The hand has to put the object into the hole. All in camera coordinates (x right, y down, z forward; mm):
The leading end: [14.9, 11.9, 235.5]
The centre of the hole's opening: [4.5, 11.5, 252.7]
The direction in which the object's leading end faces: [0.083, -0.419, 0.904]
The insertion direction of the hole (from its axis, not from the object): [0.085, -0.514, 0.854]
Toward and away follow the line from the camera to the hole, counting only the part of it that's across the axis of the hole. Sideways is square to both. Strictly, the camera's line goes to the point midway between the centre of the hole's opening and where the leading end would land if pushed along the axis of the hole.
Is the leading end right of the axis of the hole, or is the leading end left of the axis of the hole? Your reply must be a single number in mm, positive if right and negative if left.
11.1
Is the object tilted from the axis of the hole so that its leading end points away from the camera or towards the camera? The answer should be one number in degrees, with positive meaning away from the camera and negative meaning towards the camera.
6
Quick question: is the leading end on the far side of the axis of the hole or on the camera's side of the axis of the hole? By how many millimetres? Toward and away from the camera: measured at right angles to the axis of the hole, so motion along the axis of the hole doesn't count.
camera's side, 9.2 mm
